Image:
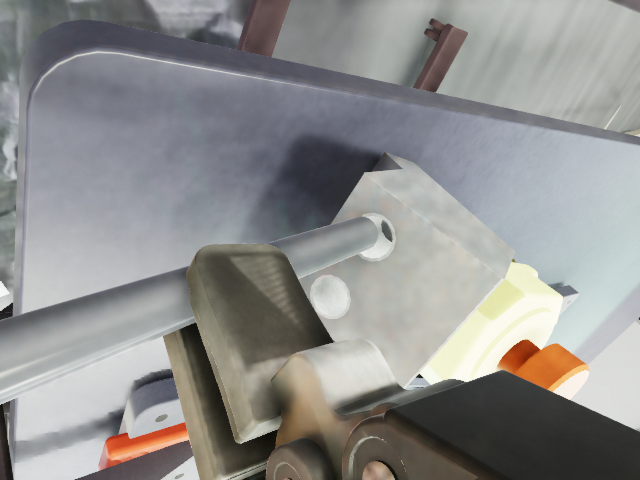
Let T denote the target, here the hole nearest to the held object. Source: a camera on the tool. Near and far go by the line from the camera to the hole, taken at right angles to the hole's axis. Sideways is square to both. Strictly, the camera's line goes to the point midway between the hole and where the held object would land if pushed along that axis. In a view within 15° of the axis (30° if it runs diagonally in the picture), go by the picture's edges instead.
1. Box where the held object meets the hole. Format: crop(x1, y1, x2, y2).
crop(280, 170, 410, 300)
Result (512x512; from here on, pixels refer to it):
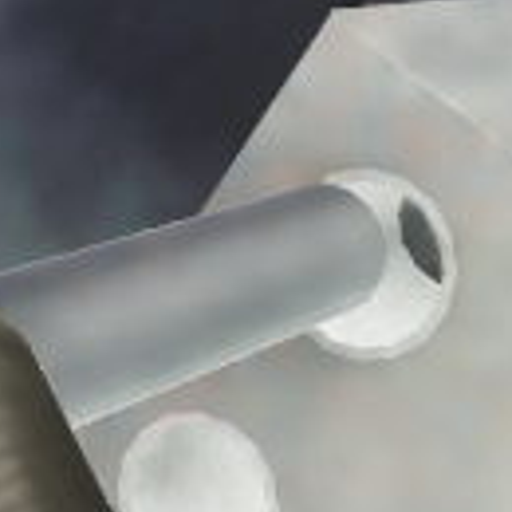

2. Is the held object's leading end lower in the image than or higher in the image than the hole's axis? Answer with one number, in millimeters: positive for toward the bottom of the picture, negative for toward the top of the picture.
-2.3

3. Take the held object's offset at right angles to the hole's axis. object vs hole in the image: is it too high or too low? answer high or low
high

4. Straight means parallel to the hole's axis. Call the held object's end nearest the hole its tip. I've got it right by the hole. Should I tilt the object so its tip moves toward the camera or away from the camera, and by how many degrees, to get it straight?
Tip away from the camera, 8°

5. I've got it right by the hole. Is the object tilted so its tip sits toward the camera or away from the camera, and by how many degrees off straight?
Tip toward the camera, 8°

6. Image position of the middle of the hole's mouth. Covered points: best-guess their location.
[363, 265]

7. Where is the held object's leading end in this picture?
[338, 246]

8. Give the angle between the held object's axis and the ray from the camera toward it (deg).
31

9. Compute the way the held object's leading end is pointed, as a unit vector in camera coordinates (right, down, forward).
[0.56, -0.19, 0.80]

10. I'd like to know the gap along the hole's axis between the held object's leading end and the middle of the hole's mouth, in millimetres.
5.0

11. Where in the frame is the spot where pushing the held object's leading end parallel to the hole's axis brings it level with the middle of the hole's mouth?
[359, 237]

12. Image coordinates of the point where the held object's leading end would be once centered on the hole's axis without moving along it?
[343, 274]

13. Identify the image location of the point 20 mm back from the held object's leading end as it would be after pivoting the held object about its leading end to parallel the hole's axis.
[239, 287]
